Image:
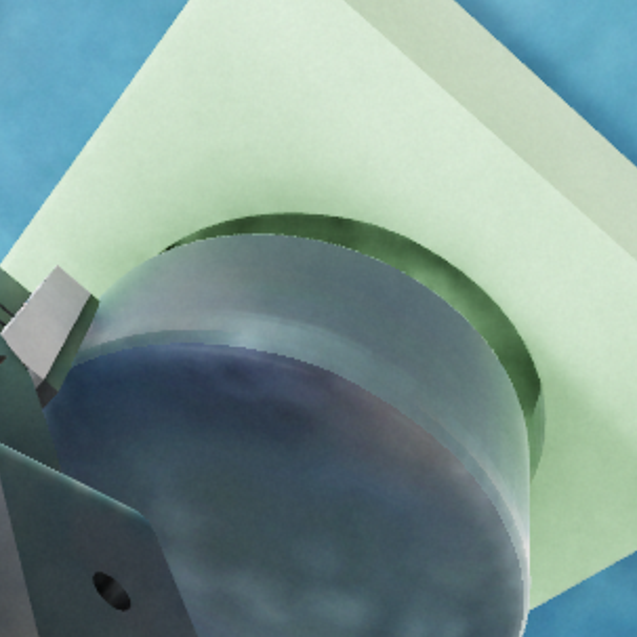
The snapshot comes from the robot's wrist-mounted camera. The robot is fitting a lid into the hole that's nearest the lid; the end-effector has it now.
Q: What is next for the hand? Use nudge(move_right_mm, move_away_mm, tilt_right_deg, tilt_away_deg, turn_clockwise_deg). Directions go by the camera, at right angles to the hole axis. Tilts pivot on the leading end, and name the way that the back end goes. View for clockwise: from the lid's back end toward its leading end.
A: nudge(2.4, 8.1, 1, 0, 0)
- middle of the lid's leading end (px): [283, 445]
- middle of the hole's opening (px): [309, 419]
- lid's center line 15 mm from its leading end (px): [256, 524]
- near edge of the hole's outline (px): [367, 222]
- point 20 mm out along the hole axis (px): [283, 511]
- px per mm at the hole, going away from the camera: 5.3
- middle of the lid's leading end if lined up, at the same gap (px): [288, 494]
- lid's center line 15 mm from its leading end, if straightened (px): [259, 526]
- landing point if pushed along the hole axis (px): [305, 373]
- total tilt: 1°
